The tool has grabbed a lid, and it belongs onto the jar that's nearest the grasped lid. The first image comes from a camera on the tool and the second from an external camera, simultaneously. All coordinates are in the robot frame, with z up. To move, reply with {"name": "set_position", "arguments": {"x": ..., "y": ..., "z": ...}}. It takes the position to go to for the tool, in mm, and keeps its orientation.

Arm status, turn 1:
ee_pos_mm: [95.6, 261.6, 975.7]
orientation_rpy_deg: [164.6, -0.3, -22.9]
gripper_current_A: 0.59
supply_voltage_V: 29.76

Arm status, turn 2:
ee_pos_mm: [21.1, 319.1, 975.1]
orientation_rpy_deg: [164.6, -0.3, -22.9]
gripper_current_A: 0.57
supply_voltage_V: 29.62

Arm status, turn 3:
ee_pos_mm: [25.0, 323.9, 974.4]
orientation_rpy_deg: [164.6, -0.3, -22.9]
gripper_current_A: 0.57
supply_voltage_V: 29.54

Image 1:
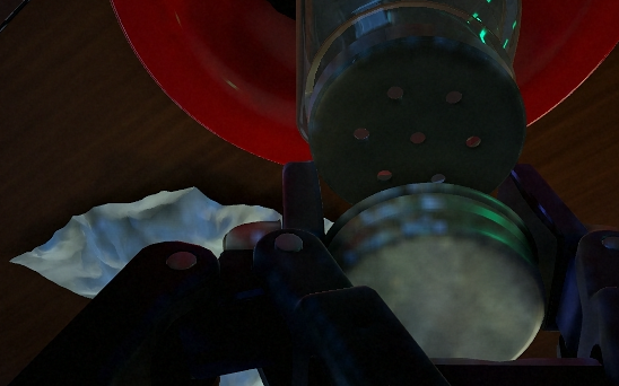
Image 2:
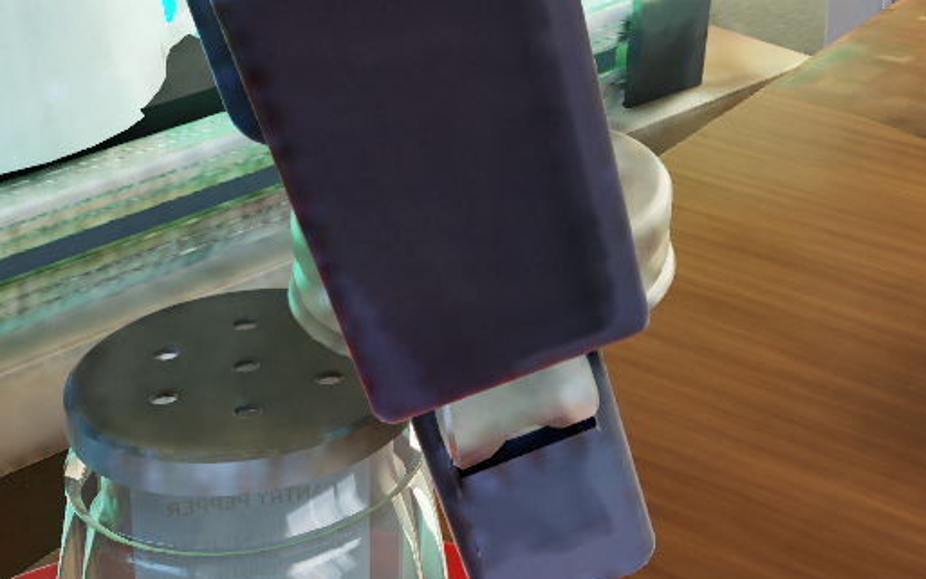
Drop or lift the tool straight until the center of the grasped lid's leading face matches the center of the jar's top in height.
{"name": "set_position", "arguments": {"x": 25.0, "y": 323.9, "z": 968.7}}
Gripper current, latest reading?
0.57 A
